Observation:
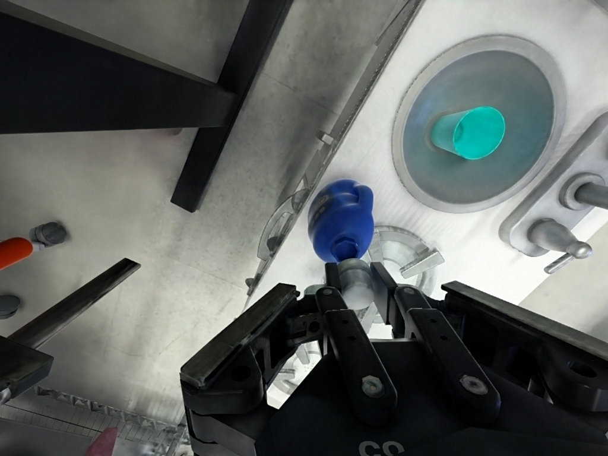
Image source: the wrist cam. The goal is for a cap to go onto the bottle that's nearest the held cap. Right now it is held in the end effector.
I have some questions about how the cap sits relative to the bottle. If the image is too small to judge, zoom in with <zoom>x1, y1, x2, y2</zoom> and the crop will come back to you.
<zoom>310, 230, 410, 330</zoom>
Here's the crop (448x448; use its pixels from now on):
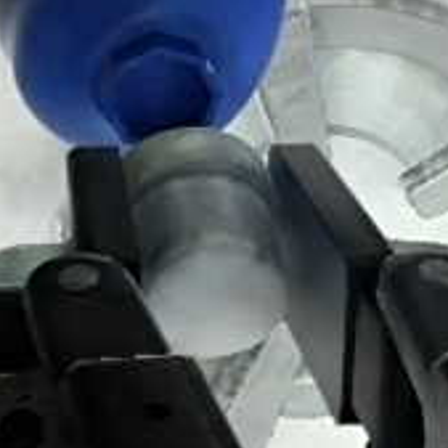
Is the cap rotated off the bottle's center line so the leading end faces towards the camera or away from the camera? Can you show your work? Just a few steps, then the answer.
Leading end at [187, 195]
20 mm back along its center line: [211, 286]
If it were straight, that would be at [209, 276]
The difference has a component of 10.8 px away from the camera
At about 6.37 px/mm, that's 10.8 / 6.37 = 1.7 mm
Its back end leans asin(1.7 / 20) = 5° that way, so its leading end points towards the camera
=> towards
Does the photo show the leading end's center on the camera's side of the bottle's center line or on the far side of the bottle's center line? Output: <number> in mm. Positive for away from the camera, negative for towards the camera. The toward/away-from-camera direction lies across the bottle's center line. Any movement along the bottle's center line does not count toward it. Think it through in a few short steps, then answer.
Leading end at [187, 195], bottle at [162, 101]
Gap along the axis ≈ 22.7 mm
Pushed straight on, it lands at [167, 121]
Its miss has a component of 20.5 px away from the camera
Scale that way ≈ 5.41 px/mm
Offset = 20.5 / 5.41 = 3.8 mm
=> 3.8
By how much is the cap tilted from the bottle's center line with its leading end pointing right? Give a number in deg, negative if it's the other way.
0
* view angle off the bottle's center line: 28°
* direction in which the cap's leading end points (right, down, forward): [0.00, -0.45, 0.90]
